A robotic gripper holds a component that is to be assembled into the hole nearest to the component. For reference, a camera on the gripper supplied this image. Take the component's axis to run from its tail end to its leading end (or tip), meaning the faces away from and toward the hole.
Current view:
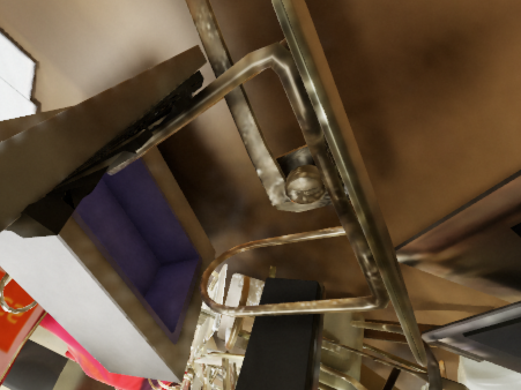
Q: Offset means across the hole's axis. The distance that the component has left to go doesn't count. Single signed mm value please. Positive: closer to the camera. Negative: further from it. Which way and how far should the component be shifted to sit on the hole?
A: 11
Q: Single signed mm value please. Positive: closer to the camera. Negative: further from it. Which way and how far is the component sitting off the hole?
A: -11
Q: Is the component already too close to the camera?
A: No
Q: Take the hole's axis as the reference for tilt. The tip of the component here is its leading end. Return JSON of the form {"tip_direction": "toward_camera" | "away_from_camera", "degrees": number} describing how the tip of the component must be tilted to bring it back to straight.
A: {"tip_direction": "toward_camera", "degrees": 11.7}
